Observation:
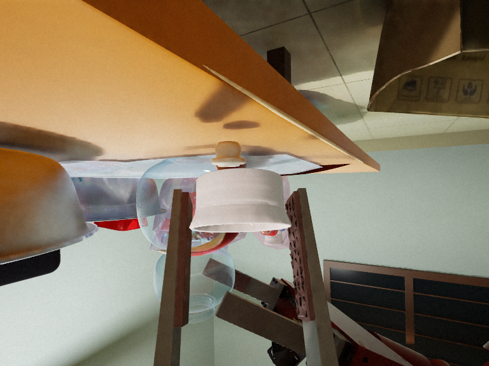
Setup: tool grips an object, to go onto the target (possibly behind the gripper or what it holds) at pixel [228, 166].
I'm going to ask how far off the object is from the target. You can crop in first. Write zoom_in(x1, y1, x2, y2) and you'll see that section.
zoom_in(160, 150, 300, 290)
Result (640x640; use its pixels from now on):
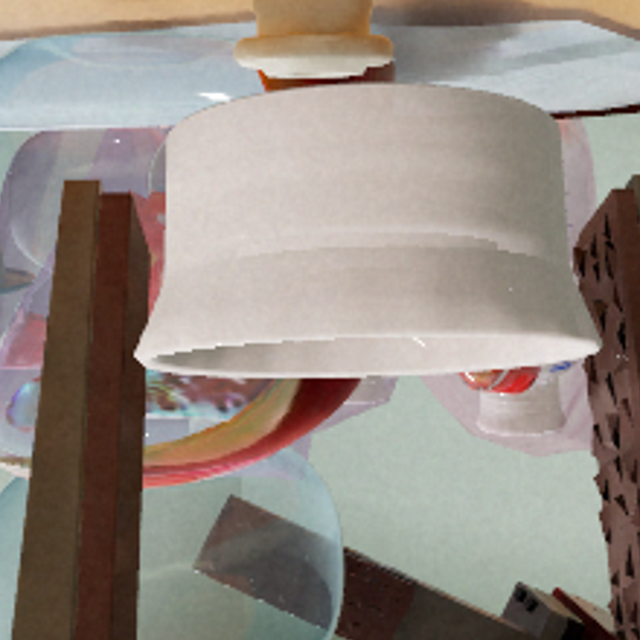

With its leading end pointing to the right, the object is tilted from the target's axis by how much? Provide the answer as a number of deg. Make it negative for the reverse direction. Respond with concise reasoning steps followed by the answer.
Leading end at [364, 140]
20 mm back along its center line: [369, 328]
If it were straight, that would be at [367, 327]
The difference has a component of 1.1 px to the right
At about 9.54 px/mm, that's 1.1 / 9.54 = 0.1 mm
Its tail end leans asin(0.1 / 20) = 0° that way
=> 0

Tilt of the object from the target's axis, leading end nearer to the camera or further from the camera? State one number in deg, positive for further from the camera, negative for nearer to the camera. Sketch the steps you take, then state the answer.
If it were straight, the object would be seen about 89° from end-on
It's seen about 75° from end-on
Its tail end leans 89 - 75 = 14° nearer to the camera, so its leading end points further from the camera
=> 14

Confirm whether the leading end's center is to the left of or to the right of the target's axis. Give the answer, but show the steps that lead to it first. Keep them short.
Leading end at [364, 140], target at [314, 74]
Gap along the axis ≈ 7.2 mm
Pushed straight on, it lands at [363, 72]
Its miss has a component of 48.9 px to the right
Scale that way ≈ 9.3 px/mm
Offset = 48.9 / 9.3 = 5.3 mm
=> right

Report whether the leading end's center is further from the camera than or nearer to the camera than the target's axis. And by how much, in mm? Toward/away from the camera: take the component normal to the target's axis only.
Hard to tell from this view: somewhere between 17.0 mm nearer and 1.0 mm further. A closer look or another angle would help.

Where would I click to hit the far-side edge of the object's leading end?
[361, 183]

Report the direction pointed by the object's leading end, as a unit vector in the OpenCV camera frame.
[-0.03, -0.97, 0.25]

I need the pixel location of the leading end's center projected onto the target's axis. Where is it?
[315, 141]
